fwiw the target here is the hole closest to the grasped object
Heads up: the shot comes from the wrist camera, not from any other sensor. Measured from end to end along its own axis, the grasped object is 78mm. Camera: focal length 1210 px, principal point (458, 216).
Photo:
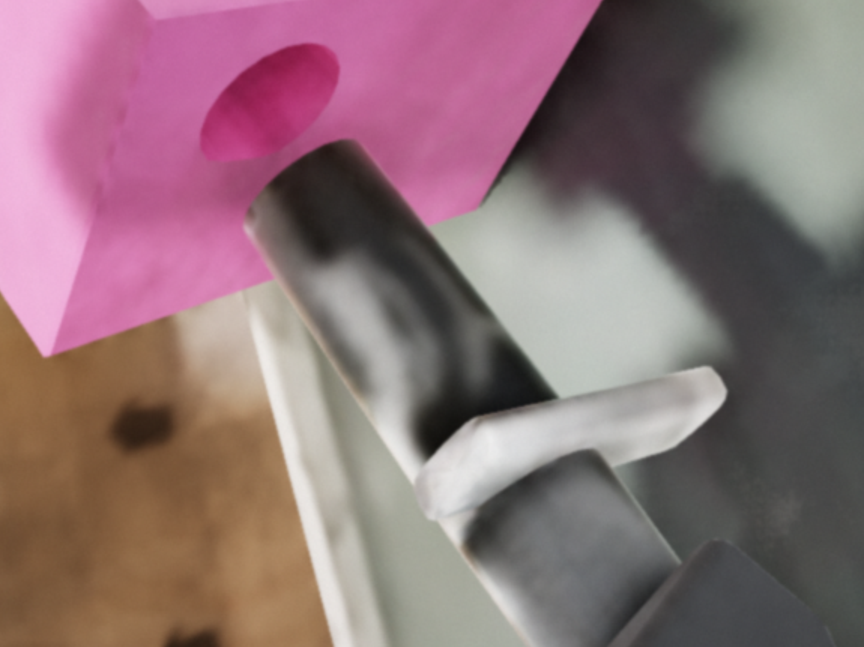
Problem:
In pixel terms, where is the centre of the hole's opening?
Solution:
(271, 106)

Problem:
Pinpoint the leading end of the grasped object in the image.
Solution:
(303, 187)

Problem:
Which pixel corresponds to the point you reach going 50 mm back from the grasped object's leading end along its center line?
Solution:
(584, 568)

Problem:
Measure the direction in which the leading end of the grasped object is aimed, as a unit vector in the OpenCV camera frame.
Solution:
[-0.59, -0.75, 0.31]

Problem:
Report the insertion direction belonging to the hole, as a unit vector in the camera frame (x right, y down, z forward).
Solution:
[-0.61, -0.70, 0.37]

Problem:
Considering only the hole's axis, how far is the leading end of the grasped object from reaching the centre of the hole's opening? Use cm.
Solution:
1.1 cm

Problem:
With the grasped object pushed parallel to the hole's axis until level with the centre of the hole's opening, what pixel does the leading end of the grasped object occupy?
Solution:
(249, 122)

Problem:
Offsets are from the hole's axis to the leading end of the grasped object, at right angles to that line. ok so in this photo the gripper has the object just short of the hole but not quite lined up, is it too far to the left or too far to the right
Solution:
too far to the left

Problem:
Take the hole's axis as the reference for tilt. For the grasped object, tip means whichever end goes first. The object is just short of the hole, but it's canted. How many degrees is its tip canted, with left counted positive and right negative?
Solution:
-3°

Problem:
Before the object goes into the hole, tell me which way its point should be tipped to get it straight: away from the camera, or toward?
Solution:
Away

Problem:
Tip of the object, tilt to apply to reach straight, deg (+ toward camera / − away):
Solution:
-4°

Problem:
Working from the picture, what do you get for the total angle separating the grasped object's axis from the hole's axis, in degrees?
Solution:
5 degrees
